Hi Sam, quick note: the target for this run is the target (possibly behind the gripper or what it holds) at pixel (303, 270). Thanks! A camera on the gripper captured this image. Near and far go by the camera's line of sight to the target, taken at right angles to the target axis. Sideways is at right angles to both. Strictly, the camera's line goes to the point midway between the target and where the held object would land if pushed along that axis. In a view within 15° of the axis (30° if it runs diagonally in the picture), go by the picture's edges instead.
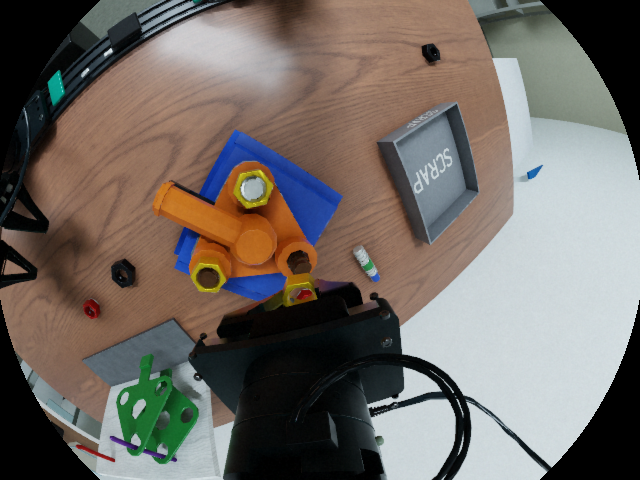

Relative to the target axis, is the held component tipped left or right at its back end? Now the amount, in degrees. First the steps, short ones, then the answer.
Leading end at (301, 288)
10 mm back along its center line: (301, 295)
If it were straight, that would be at (304, 295)
The difference has a component of 3.0 px left
At about 1.21 px/mm, that's 3.0 / 1.21 = 2.5 mm
Its back end leans asin(2.5 / 10) = 14° that way, so its leading end points right
So: 14° left
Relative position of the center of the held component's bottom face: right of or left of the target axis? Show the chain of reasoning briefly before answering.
Leading end at (301, 288), target at (303, 270)
Gap along the axis ≈ 26.5 mm
Pushed straight on, it lands at (293, 274)
Its miss has a component of 10.5 px left
Scale that way ≈ 1.04 px/mm
Offset = 10.5 / 1.04 = 10.1 mm
So: Left
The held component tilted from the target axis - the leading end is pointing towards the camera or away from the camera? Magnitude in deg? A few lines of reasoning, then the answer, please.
Leading end at (301, 288)
10 mm back along its center line: (301, 295)
If it were straight, that would be at (304, 295)
The difference has a component of 1.3 px towards the camera
At about 0.95 px/mm, that's 1.3 / 0.95 = 1.4 mm
Its back end leans asin(1.4 / 10) = 8° that way, so its leading end points away from the camera
So: 8° away
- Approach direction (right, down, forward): [-0.36, -0.34, 0.87]
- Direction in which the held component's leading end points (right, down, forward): [-0.09, -0.34, 0.94]
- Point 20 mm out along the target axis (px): (309, 280)
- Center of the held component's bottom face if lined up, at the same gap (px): (312, 284)
